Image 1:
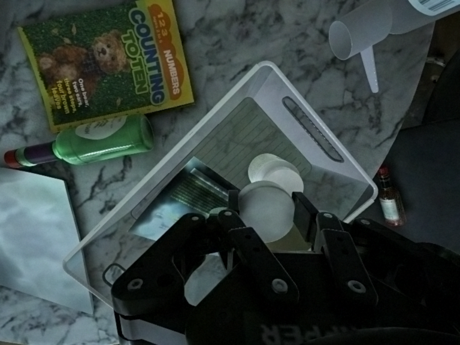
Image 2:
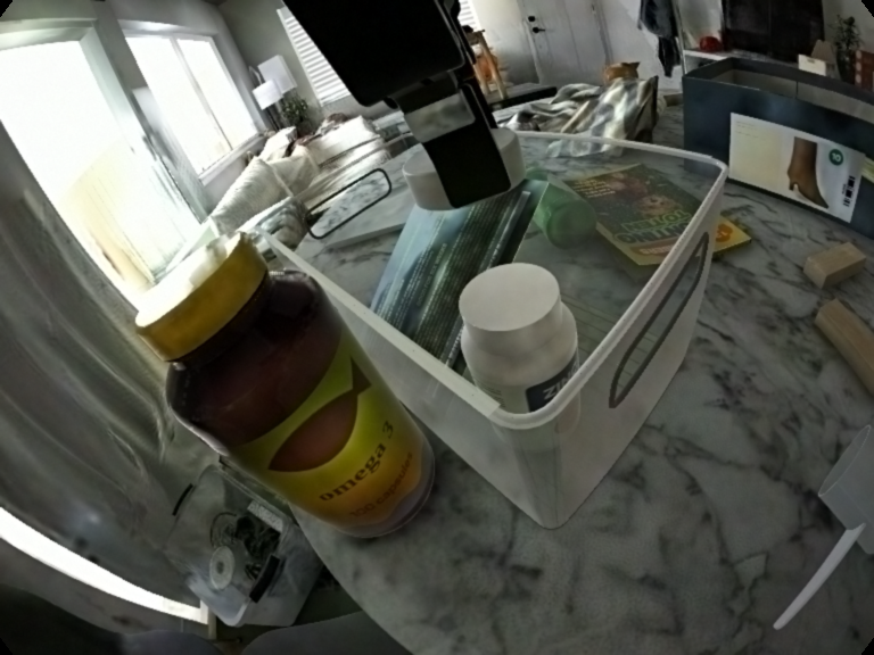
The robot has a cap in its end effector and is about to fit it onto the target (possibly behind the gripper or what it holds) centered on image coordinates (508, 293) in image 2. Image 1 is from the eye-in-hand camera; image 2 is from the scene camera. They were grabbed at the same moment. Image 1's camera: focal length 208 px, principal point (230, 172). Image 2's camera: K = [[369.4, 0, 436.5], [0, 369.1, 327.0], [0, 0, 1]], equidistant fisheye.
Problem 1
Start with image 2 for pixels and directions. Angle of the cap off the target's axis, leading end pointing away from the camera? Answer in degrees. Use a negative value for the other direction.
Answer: -1

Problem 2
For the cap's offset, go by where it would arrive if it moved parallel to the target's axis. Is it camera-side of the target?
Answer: No.

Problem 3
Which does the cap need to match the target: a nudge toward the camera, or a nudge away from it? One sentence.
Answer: It needs a nudge toward the camera.
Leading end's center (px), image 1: (262, 207)
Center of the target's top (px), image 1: (283, 188)
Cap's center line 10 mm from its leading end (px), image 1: (264, 212)
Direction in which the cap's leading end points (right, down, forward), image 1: [-0.01, -0.22, 0.98]
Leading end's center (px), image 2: (469, 182)
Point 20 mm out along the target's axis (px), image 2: (497, 252)
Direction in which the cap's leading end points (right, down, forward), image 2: [0.33, 0.70, 0.64]
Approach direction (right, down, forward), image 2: [0.31, 0.69, 0.65]
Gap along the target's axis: 38 mm
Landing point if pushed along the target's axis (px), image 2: (491, 256)
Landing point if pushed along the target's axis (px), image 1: (255, 194)
